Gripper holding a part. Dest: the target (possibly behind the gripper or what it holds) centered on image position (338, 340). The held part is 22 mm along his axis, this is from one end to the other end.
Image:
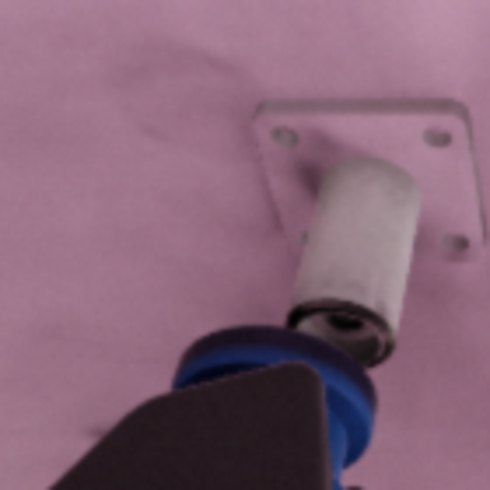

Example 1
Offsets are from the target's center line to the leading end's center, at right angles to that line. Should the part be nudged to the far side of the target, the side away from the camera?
Yes
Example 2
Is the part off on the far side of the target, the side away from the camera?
No
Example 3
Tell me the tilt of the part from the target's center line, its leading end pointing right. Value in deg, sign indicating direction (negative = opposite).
-1
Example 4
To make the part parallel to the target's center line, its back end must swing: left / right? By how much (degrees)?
1 deg left
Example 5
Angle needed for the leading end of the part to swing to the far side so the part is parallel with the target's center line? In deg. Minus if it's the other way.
-1
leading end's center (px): (277, 384)
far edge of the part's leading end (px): (266, 440)
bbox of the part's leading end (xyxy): [178, 320, 378, 443]
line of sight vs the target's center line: 54 deg
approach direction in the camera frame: [0.17, -0.69, 0.70]
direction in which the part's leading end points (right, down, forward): [0.14, -0.68, 0.72]
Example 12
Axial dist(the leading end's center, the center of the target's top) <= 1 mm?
no
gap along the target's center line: 6.4 mm
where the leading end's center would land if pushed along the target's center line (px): (295, 313)
